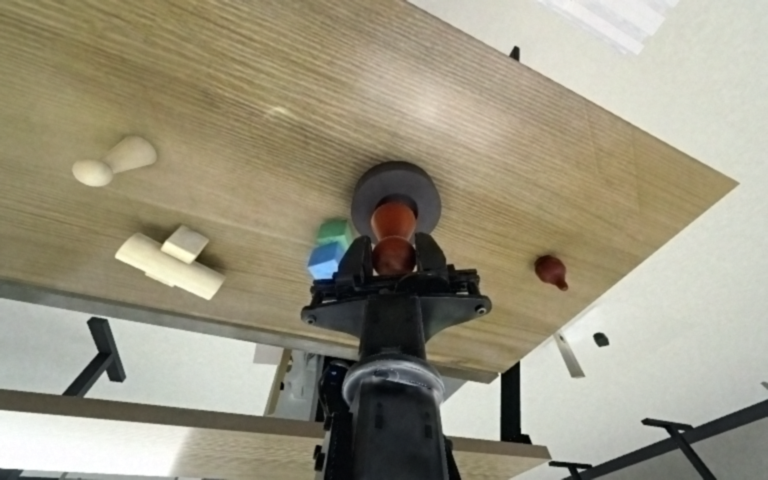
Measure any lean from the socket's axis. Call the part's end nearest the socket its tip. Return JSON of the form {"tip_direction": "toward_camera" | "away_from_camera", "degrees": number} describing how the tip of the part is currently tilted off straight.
{"tip_direction": "away_from_camera", "degrees": 6}

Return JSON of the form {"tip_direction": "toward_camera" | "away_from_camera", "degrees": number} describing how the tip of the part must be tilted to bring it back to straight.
{"tip_direction": "toward_camera", "degrees": 6}

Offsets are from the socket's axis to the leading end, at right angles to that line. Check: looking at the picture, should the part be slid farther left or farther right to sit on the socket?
Farther right

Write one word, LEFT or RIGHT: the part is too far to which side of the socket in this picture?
LEFT

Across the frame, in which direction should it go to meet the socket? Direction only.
right

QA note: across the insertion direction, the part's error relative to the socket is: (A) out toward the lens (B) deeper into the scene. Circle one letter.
A

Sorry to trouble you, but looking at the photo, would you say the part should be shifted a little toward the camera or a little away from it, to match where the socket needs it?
away

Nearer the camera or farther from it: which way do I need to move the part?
Farther from it.

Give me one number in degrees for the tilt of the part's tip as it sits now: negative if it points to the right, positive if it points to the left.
-3°

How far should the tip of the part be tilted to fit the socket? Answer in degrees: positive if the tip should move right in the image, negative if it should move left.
-3°

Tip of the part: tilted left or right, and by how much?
Right by 3°
